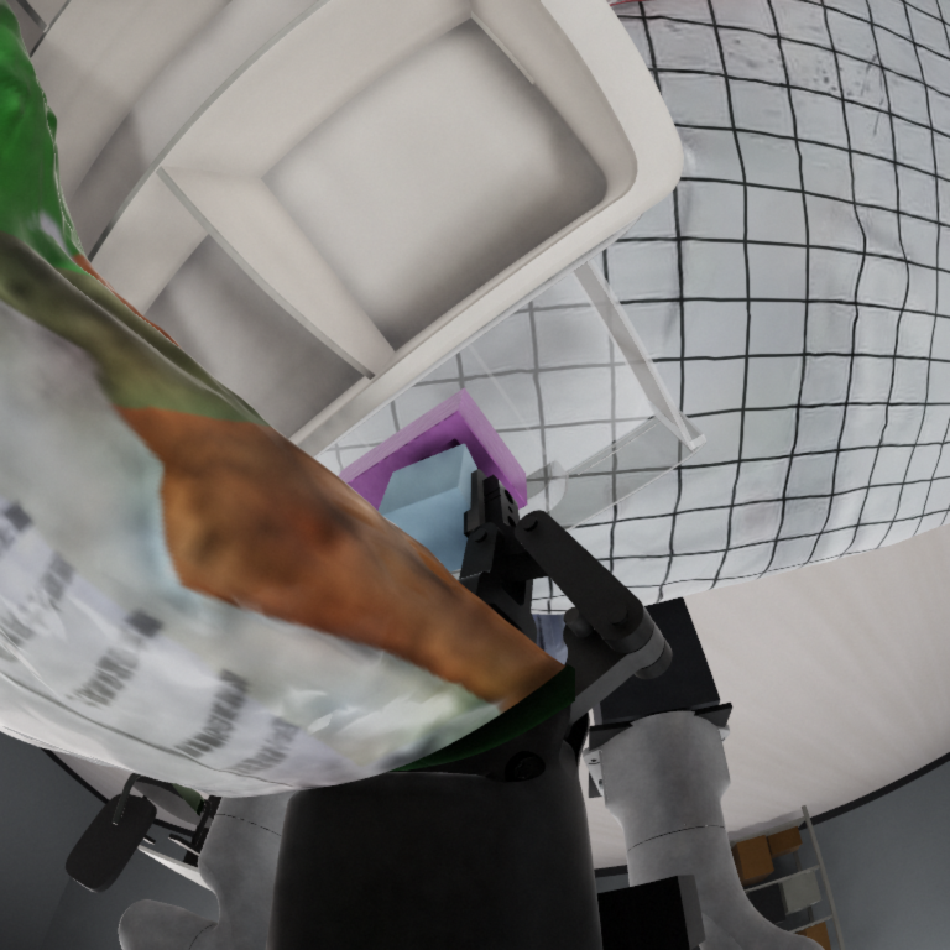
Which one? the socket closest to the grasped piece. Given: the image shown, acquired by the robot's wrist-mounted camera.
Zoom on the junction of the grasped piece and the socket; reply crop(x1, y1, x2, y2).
crop(360, 370, 570, 580)
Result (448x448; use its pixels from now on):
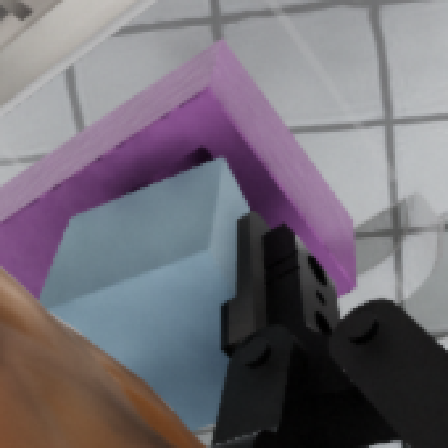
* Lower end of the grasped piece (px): (183, 255)
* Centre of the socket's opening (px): (184, 252)
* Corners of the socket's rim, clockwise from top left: (67, 230), (203, 144), (302, 275), (168, 348)
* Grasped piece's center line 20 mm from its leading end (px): (172, 311)
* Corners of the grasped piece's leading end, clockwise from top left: (69, 217), (223, 155), (294, 293), (147, 344)
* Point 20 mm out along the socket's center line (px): (172, 302)
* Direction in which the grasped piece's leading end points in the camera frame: [0.05, -0.50, 0.87]
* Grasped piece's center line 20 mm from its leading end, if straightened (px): (170, 308)
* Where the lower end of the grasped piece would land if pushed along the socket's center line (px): (187, 236)
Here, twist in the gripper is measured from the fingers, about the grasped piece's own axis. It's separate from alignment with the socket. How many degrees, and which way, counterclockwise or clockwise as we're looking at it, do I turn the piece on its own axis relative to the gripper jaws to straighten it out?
9 degrees counterclockwise
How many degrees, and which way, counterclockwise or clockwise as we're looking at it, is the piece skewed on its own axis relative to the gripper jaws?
9 degrees clockwise
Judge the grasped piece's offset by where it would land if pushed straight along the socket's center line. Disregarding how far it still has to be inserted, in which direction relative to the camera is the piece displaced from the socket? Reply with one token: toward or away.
toward
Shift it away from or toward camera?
Away
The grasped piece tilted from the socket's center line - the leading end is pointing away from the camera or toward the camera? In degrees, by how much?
1 degree toward
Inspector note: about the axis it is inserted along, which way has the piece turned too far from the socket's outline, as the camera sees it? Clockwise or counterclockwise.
clockwise
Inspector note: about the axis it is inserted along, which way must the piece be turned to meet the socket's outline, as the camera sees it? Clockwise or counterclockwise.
counterclockwise
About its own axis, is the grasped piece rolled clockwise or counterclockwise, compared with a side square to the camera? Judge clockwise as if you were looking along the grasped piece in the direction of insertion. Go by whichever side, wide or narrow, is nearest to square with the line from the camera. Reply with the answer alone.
Counterclockwise
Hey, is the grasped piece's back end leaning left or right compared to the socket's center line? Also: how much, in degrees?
1 degree right
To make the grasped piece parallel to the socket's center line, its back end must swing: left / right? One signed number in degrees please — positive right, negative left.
-1
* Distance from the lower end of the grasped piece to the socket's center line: 4.1 mm
